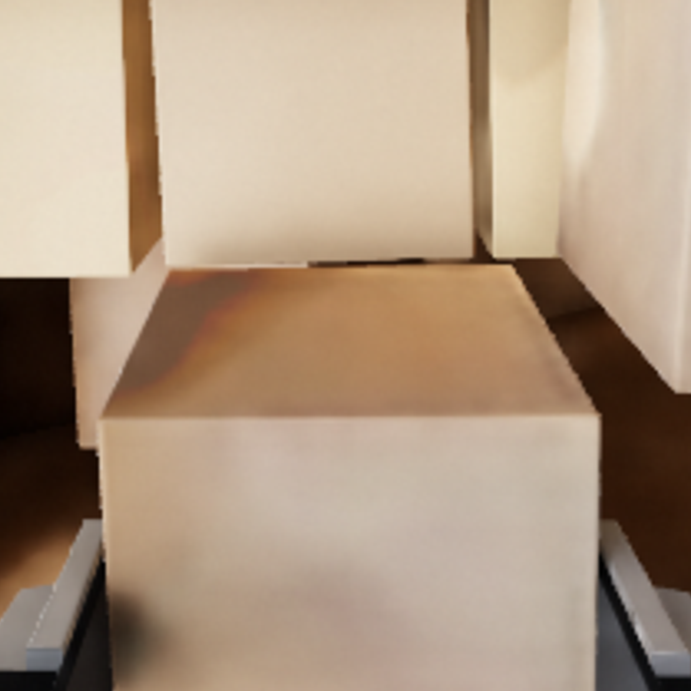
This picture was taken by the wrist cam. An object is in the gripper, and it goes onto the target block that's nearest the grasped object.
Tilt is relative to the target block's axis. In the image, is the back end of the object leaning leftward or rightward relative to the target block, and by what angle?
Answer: Rightward, 2°
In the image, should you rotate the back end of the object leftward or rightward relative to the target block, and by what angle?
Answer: Leftward, 2°
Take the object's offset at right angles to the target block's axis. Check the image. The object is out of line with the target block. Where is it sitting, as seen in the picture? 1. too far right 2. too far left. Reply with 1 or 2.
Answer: 1
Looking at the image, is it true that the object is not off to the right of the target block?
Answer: No
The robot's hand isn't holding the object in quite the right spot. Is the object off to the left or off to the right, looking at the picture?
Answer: It's off to the right.
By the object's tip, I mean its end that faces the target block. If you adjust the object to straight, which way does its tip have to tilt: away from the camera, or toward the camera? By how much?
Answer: Away from the camera, 3 degrees
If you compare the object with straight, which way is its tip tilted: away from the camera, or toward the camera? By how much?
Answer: Toward the camera, 3 degrees
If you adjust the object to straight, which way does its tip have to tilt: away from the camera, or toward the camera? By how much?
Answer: Away from the camera, 3 degrees
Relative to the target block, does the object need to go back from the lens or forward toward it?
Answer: Back from the lens, 11.7 mm.
